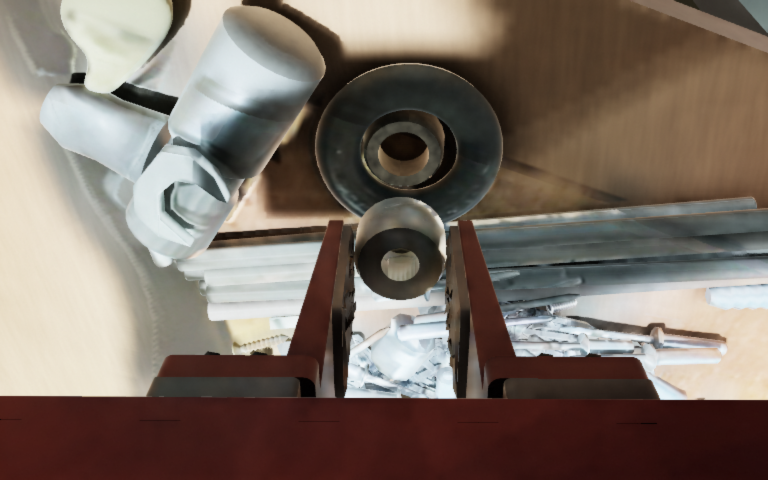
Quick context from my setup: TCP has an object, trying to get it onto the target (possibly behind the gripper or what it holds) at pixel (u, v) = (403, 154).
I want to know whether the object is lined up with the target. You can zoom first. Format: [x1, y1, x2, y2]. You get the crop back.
[300, 70, 520, 290]
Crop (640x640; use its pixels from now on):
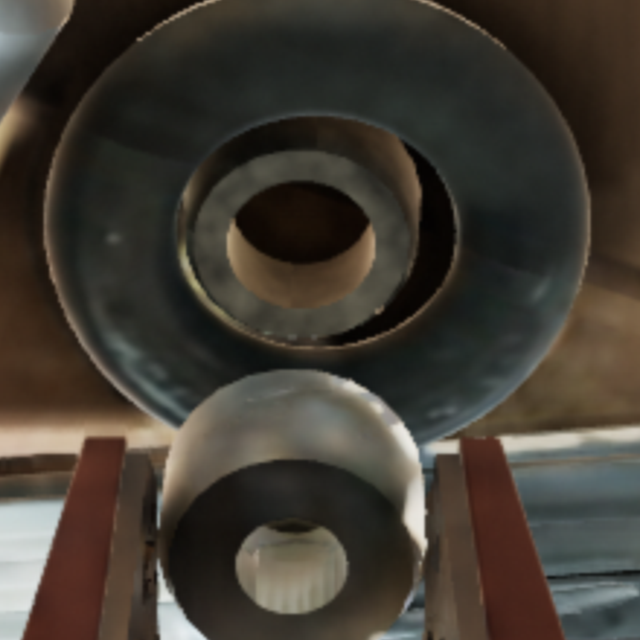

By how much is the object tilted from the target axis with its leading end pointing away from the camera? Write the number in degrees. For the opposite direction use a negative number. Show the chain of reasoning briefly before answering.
Leading end at (293, 484)
10 mm back along its center line: (292, 542)
If it were straight, that would be at (291, 555)
The difference has a component of 12.1 px toward the camera
At about 9.39 px/mm, that's 12.1 / 9.39 = 1.3 mm
Its tail end leans asin(1.3 / 10) = 7° that way, so its leading end points away from the camera
So: 7

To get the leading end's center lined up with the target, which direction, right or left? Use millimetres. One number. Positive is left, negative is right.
-0.1

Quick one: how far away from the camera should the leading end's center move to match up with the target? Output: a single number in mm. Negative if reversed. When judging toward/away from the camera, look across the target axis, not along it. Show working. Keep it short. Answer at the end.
Leading end at (293, 484), target at (300, 246)
Gap along the axis ≈ 25.6 mm
Pushed straight on, it lands at (297, 327)
Its miss has a component of 80.7 px away from the camera
Scale that way ≈ 8.99 px/mm
Offset = 80.7 / 8.99 = 9.0 mm
So: -9.0

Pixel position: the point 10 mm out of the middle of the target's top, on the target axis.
(299, 302)

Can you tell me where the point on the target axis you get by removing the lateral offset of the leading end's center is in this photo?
(296, 400)
